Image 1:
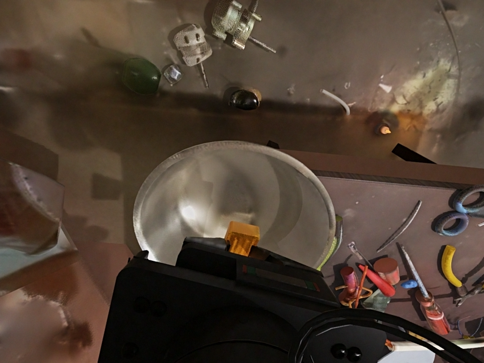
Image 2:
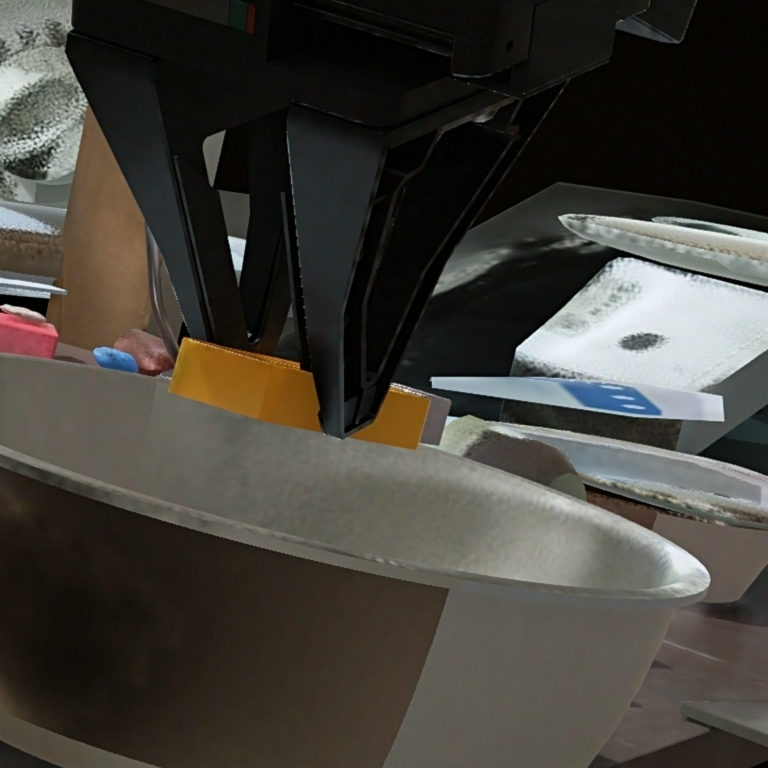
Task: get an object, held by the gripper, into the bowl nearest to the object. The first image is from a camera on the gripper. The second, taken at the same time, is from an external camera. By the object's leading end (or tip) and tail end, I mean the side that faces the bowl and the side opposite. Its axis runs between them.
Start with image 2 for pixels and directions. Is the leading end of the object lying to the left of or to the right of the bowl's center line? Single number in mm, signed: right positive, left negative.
+5

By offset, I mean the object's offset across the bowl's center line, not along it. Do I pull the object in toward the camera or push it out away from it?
Pull it in toward the camera, 15 mm.

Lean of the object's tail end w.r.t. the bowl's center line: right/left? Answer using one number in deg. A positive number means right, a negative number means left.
+2

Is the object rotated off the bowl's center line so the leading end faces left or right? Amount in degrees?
2° left
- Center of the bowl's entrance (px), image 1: [233, 236]
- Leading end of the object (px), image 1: [231, 256]
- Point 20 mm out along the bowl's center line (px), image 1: [232, 254]
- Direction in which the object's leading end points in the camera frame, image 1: [0.03, -0.55, 0.83]
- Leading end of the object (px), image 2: [321, 426]
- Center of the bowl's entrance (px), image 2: [285, 467]
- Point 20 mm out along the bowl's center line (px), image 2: [309, 368]
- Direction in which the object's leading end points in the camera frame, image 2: [-0.27, 0.96, 0.03]
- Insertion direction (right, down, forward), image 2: [-0.24, 0.96, 0.11]
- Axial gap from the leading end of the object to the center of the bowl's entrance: 7 mm
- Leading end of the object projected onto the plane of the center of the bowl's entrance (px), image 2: [313, 462]
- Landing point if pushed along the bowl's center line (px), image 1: [232, 250]
